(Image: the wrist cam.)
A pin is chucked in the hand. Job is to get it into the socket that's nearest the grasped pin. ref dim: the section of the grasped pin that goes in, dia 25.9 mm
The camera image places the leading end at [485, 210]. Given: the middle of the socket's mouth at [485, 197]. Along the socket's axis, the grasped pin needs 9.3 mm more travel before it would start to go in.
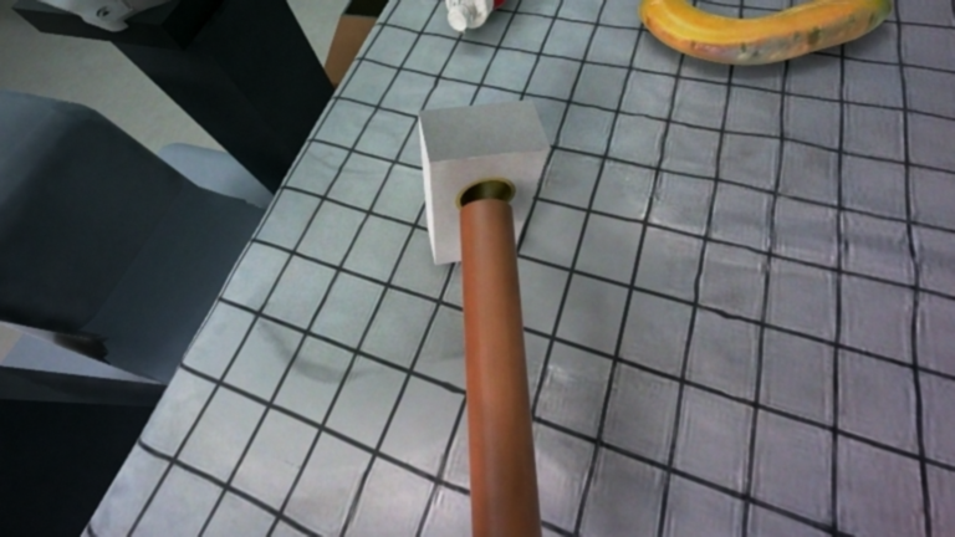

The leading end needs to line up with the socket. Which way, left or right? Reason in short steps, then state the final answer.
Leading end at [485, 210], socket at [485, 197]
Gap along the axis ≈ 9.3 mm
Pushed straight in, it lands at [481, 195]
Its miss has a component of 3.4 px left
Scale that way ≈ 2.01 px/mm
Offset = 3.4 / 2.01 = 1.7 mm
Answer: right

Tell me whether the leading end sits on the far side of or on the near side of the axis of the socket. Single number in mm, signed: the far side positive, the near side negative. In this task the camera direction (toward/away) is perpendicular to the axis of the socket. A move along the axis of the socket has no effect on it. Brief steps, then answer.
Leading end at [485, 210], socket at [485, 197]
Gap along the axis ≈ 9.3 mm
Pushed straight in, it lands at [481, 195]
Its miss has a component of 3.4 px to the near side
Scale that way ≈ 1.13 px/mm
Offset = 3.4 / 1.13 = 3.0 mm
Answer: -3.0

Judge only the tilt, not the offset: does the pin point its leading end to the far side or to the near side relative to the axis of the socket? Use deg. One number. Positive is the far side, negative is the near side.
-4

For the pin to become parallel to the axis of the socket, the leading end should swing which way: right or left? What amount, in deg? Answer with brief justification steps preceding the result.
Leading end at [485, 210]
50 mm back along its center line: [492, 311]
If it were straight, that would be at [512, 306]
The difference has a component of 20.3 px left
At about 2.29 px/mm, that's 20.3 / 2.29 = 8.9 mm
Its tail end leans asin(8.9 / 50) = 10° that way, so its leading end points right
Answer: left, 10 deg
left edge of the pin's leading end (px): [459, 213]
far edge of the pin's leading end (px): [489, 222]
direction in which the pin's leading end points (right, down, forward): [-0.05, -0.95, 0.32]
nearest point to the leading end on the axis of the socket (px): [490, 212]
